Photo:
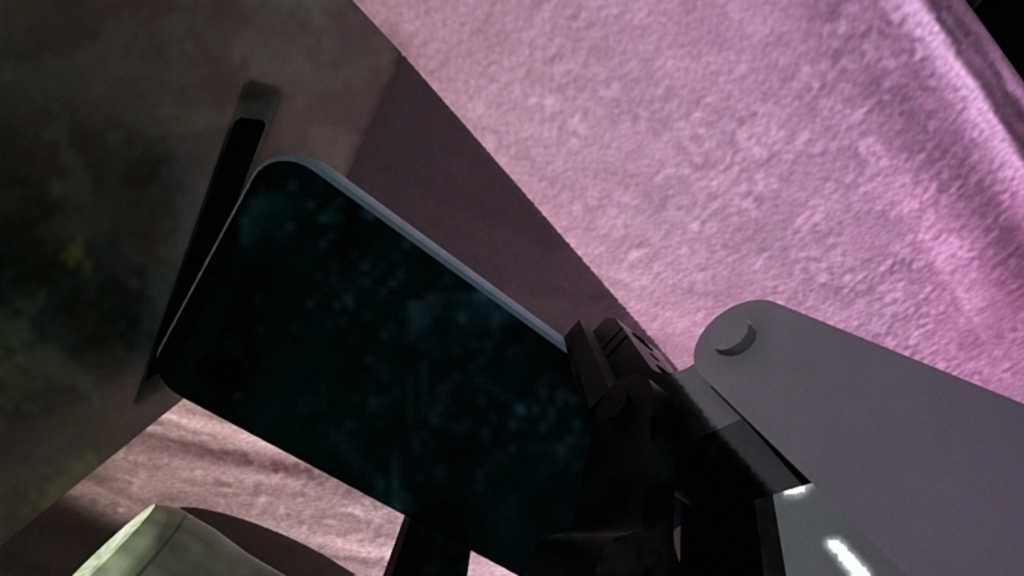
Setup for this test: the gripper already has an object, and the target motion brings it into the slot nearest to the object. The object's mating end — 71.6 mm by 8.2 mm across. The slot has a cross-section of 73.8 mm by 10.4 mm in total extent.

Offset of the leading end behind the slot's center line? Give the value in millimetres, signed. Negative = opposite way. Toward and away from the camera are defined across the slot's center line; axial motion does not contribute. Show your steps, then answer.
Leading end at (211, 265), slot at (201, 260)
Gap along the axis ≈ 3.2 mm
Pushed straight in, it lands at (197, 258)
Its miss has a component of 4.6 px toward the viewer
Scale that way ≈ 2.2 px/mm
Offset = 4.6 / 2.2 = 2.1 mm
So: -2.1

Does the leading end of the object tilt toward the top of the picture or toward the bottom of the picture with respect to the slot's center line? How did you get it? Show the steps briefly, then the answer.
Leading end at (211, 265)
50 mm back along its center line: (392, 376)
If it were straight, that would be at (403, 358)
The difference has a component of 21.1 px toward the bottom of the picture
At about 3.93 px/mm, that's 21.1 / 3.93 = 5.4 mm
Its back end leans asin(5.4 / 50) = 6° that way, so its leading end points toward the top of the picture
So: Up

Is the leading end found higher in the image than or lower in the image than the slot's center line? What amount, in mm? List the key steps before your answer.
Leading end at (211, 265), slot at (201, 260)
Gap along the axis ≈ 3.2 mm
Pushed straight in, it lands at (197, 258)
Its miss has a component of 0.8 px toward the top of the picture
Scale that way ≈ 4.53 px/mm
Offset = 0.8 / 4.53 = 0.2 mm
So: Higher, 0.2 mm

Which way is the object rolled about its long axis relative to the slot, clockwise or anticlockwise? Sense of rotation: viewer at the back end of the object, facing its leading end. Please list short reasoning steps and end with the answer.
Across its leading end, its midline runs from (162, 357) to (270, 156)
Matched to the slot, that would run from (166, 355) to (267, 155)
So it's rolled about 2° clockwise
So: Clockwise
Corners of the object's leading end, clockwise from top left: (258, 154), (281, 156), (176, 349), (147, 365)
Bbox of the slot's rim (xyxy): [143, 116, 267, 383]
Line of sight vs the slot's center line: 66°
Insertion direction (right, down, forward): [-0.84, -0.49, -0.24]
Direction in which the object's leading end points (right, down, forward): [-0.79, -0.58, -0.20]
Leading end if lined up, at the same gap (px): (215, 267)
